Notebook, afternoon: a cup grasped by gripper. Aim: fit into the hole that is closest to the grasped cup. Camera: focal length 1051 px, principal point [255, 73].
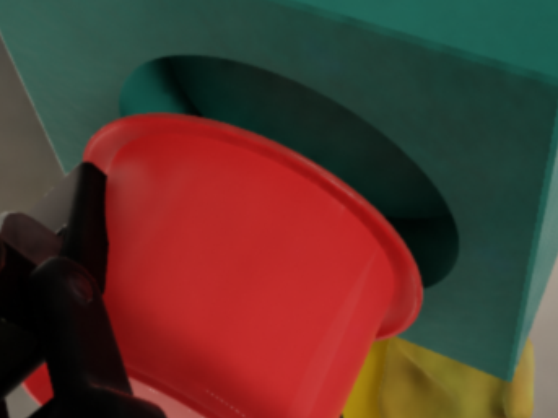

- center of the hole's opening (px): [280, 184]
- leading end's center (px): [251, 228]
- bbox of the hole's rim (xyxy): [118, 56, 459, 292]
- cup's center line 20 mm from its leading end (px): [206, 316]
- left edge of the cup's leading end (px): [92, 144]
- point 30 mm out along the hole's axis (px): [209, 312]
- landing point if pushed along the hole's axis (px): [277, 182]
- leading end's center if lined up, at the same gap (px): [254, 230]
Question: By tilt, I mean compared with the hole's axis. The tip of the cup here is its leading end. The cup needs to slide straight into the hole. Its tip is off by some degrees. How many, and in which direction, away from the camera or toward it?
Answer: 3 degrees, away from the camera.
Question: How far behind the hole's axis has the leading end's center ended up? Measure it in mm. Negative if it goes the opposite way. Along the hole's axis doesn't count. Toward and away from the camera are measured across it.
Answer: -0.1
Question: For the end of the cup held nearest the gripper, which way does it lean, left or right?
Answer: right
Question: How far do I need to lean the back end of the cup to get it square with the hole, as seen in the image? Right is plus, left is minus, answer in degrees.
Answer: -2°
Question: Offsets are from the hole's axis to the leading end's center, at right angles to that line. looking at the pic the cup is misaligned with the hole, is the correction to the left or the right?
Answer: to the right
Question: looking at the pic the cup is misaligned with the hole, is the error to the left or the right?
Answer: to the left
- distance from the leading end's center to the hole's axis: 0.8 mm
